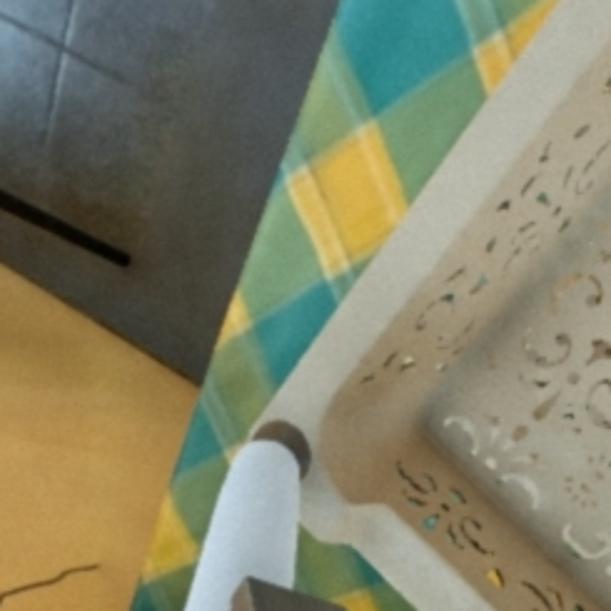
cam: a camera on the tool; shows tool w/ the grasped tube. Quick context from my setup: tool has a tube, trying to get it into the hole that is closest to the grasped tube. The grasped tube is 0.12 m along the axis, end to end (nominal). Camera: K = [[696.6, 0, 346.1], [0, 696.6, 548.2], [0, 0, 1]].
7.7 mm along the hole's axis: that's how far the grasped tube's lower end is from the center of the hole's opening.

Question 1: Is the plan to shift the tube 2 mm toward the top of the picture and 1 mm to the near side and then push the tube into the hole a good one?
No. Swing the tube's rear end 23.1° toward the top of the picture and 15.7° to the far side, pivoting on its leading end. Then make that move, and guide it straight in.

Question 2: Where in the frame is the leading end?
[265, 469]

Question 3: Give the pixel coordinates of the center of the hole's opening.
[280, 454]

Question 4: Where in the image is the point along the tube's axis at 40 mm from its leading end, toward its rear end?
[246, 571]

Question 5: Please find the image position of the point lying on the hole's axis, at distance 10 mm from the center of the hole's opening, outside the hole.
[260, 461]

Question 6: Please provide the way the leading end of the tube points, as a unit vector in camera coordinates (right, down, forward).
[-0.01, -0.56, 0.83]

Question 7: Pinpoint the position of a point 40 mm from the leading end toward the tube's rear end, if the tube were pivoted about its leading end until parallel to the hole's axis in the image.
[157, 512]

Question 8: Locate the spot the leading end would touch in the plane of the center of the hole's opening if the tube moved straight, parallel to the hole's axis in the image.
[281, 463]
